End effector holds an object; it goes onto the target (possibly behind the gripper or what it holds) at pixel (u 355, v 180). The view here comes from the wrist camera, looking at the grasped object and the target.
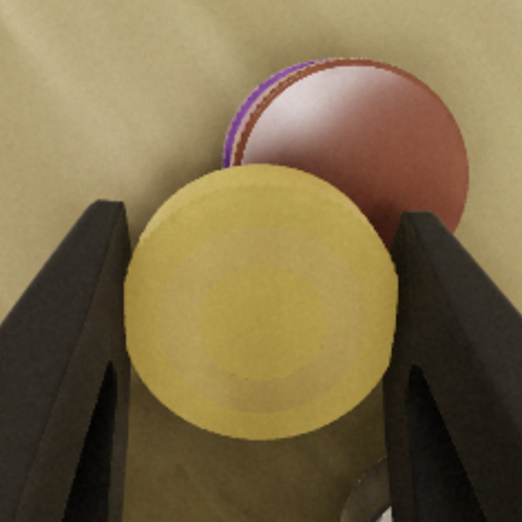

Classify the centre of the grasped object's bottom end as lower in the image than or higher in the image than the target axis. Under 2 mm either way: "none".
Lower

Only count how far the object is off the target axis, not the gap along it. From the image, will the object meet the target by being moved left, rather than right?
No

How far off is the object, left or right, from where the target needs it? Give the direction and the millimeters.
11.6 mm left

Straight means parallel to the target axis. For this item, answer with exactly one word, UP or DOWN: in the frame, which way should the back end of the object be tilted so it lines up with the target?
UP

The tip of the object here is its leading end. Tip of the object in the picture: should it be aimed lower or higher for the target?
lower
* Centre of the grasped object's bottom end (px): (259, 288)
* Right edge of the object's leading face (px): (385, 284)
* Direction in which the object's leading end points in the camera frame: [-0.12, -0.11, 0.99]
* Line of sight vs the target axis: 12°

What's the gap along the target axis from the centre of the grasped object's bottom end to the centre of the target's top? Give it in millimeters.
Can't tell exactly when looking along the axis: probably 0 to 11 mm. A look from the side would settle it.
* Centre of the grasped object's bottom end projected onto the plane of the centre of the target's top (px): (258, 282)
